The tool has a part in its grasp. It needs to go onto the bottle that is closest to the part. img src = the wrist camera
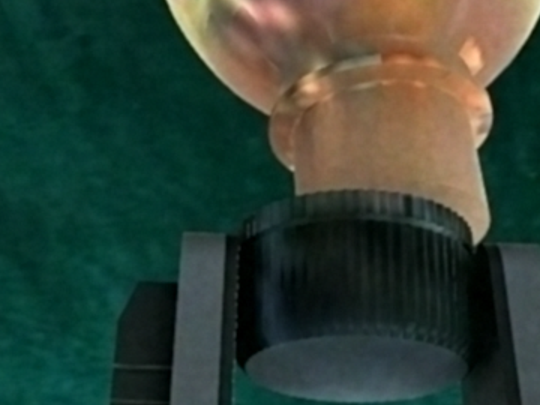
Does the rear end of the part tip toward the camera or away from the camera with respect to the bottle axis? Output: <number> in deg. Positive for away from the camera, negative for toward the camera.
4
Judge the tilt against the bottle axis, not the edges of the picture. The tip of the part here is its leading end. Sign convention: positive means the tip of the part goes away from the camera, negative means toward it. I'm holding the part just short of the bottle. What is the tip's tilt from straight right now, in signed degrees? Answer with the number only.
-4
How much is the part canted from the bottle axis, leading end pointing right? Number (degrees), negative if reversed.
4
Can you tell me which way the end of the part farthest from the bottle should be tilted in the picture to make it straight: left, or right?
Right
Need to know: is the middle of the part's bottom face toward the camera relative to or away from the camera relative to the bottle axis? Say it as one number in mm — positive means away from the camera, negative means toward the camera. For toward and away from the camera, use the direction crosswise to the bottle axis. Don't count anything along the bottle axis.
-3.6
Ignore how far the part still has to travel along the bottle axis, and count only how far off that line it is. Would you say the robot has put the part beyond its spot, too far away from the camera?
No
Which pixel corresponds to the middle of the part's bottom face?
(352, 240)
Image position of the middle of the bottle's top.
(394, 231)
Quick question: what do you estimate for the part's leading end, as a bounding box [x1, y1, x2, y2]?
[234, 188, 471, 283]
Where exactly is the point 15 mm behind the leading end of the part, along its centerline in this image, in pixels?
(355, 355)
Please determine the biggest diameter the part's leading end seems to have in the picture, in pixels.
237 px
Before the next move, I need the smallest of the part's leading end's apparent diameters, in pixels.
95 px
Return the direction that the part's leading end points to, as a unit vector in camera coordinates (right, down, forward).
[0.04, -0.87, 0.50]
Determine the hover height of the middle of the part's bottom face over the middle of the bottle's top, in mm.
2.6 mm
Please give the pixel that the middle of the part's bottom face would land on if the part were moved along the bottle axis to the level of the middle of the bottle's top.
(350, 222)
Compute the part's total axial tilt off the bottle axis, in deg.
6°
